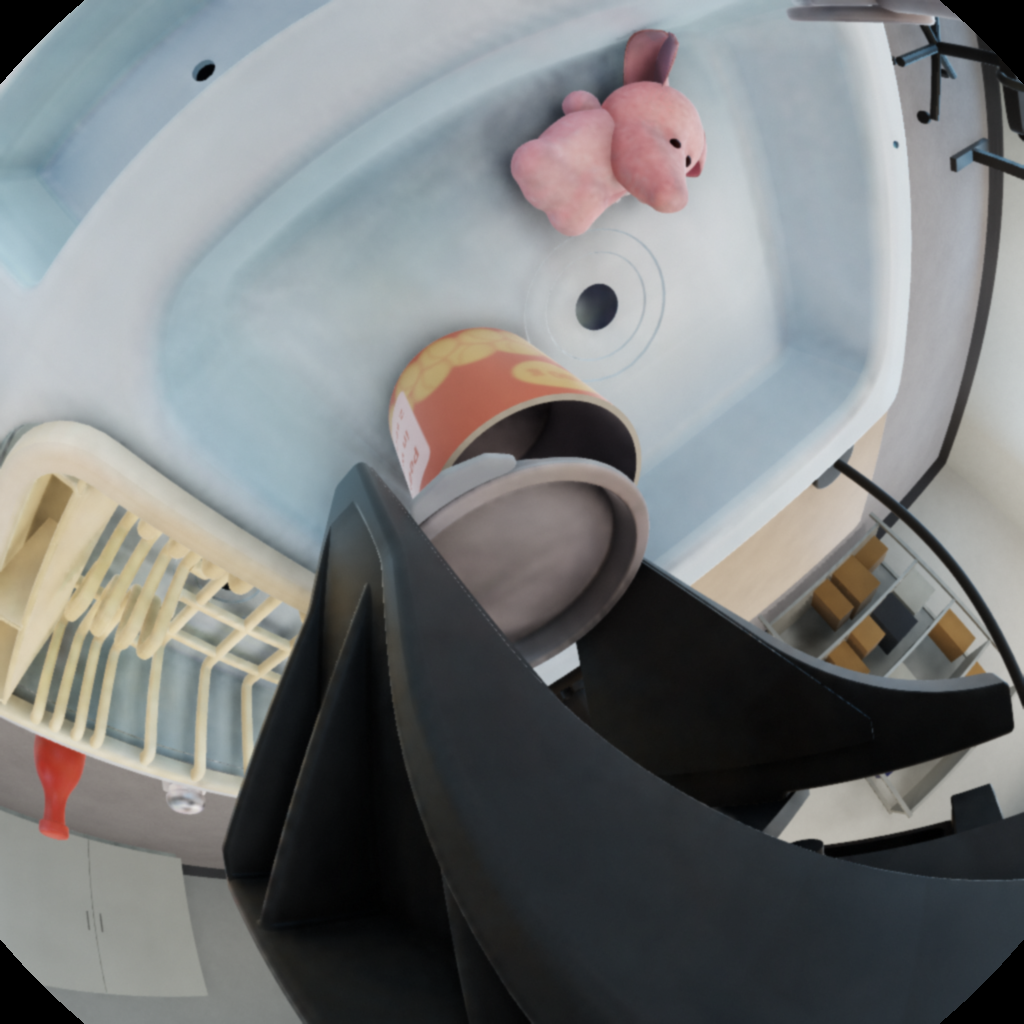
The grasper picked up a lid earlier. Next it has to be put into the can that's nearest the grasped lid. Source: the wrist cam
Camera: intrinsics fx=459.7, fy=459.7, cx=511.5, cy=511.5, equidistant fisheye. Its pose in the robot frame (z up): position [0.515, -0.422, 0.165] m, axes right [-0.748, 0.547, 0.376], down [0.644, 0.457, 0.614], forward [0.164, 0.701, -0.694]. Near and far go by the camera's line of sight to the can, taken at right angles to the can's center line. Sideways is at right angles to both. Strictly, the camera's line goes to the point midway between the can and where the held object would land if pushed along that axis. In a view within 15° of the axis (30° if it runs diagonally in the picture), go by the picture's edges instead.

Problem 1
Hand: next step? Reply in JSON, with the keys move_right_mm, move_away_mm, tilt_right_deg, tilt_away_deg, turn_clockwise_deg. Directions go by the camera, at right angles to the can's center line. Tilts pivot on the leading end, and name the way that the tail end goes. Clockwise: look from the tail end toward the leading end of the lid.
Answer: {"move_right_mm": 16.4, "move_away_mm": 8.5, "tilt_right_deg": -3, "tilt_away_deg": -2, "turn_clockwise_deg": 0}
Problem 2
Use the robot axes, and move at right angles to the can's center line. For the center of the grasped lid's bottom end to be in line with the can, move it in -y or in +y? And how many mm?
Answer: 12.1 mm +y
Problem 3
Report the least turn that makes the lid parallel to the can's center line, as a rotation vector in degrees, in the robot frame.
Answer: [2, 3, 0]
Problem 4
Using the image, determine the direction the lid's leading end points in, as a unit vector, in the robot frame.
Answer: [0.05, -0.04, -1.00]
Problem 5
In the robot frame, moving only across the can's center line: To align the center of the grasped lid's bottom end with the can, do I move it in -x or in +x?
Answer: -x
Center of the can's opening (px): [541, 502]
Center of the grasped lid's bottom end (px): [502, 572]
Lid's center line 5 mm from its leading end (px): [512, 588]
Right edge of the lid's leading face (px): [611, 499]
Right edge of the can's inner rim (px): [634, 445]
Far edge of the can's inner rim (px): [571, 560]
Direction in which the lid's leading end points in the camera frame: [-0.43, -0.60, 0.67]
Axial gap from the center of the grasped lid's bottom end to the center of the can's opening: 19.8 mm
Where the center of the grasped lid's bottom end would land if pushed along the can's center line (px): [473, 516]
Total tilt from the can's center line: 3.5°
